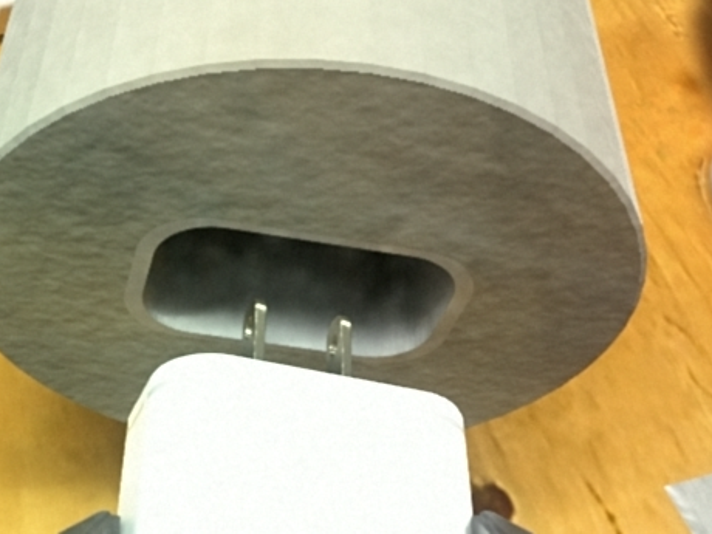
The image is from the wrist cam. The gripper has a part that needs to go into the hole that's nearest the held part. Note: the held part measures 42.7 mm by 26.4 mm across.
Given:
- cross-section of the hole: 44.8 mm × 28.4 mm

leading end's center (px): [296, 312]
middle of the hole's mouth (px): [297, 295]
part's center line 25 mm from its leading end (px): [295, 488]
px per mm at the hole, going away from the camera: 3.7
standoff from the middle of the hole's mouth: 4.5 mm
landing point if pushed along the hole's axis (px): [297, 285]
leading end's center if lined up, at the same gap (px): [296, 323]
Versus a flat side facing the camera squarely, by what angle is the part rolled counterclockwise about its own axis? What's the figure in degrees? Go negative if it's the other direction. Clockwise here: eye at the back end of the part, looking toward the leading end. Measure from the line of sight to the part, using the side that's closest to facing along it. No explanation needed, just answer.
-19
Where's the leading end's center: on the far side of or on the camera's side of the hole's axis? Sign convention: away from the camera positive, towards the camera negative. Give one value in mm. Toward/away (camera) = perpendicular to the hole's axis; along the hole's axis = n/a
-2.9
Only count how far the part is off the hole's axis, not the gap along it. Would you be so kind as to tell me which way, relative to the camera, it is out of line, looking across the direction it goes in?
Toward the camera
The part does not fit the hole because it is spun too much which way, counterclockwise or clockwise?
clockwise
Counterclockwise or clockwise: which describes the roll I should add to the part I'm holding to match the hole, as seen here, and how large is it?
Counterclockwise, 6°.
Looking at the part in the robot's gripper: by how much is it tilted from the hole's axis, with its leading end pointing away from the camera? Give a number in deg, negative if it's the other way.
0
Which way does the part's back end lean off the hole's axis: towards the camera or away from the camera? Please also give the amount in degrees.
0°
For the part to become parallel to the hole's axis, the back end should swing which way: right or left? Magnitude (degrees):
left, 1°
